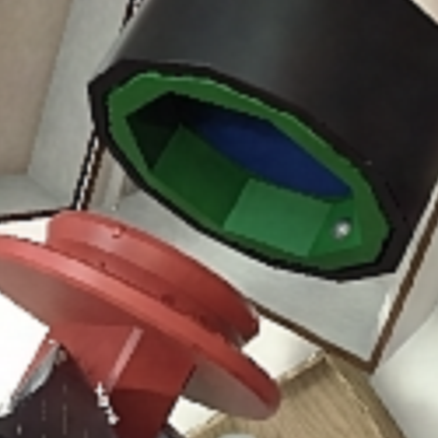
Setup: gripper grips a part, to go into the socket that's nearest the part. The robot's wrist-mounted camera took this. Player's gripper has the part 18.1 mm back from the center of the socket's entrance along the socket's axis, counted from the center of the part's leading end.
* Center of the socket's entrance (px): [241, 180]
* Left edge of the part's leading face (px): [50, 214]
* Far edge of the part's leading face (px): [145, 293]
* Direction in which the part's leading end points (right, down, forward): [0.47, -0.83, 0.30]
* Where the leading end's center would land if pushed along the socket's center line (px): [205, 187]
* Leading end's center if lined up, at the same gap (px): [192, 268]
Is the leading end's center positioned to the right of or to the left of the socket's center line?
Left
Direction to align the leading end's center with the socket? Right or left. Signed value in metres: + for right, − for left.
0.0048
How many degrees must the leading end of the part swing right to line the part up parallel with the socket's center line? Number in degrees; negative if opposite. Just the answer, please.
2
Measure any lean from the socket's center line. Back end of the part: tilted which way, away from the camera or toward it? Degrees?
Away from the camera, 5°
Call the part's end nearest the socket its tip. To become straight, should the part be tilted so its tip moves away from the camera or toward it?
It should be tilted so its tip moves away from the camera.
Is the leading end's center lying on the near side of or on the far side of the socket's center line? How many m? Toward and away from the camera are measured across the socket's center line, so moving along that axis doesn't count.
Far side, 0.0102 m
